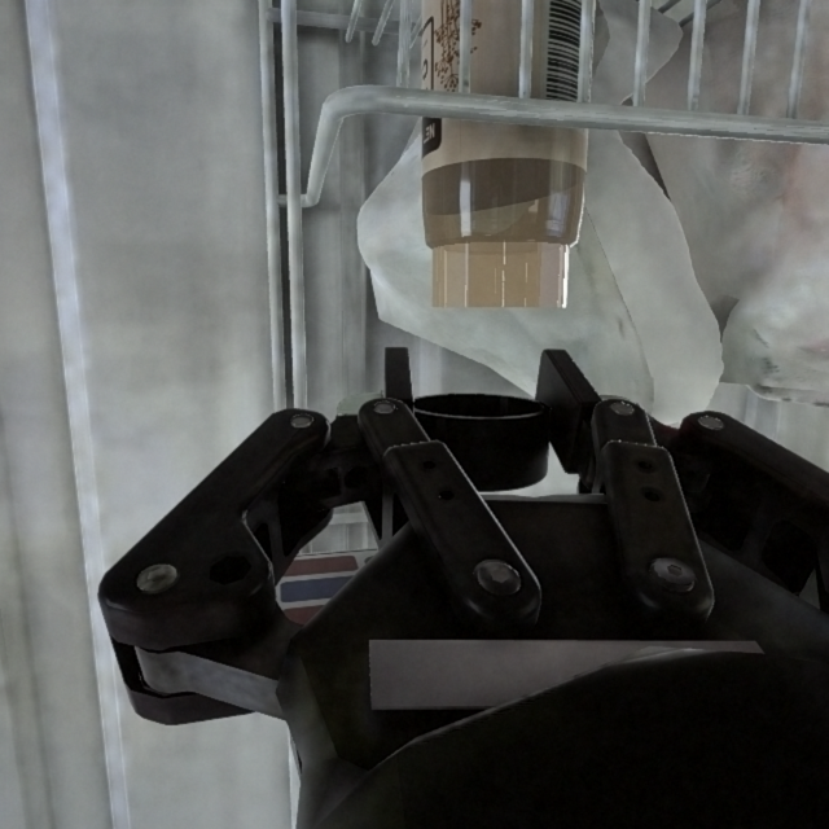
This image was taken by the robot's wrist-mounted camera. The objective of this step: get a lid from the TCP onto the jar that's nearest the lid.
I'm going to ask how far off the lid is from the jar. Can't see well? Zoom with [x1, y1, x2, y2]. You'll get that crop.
[350, 280, 670, 600]
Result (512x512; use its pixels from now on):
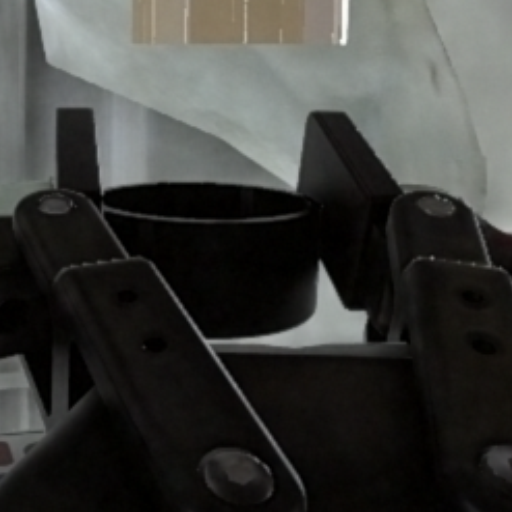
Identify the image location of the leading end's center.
(201, 199)
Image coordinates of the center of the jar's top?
(237, 45)
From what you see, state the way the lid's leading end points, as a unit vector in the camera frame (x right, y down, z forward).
[0.01, -0.98, -0.19]
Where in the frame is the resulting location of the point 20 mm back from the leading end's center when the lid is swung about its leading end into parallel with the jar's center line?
(198, 302)
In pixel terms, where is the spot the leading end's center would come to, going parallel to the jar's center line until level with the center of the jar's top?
(207, 45)
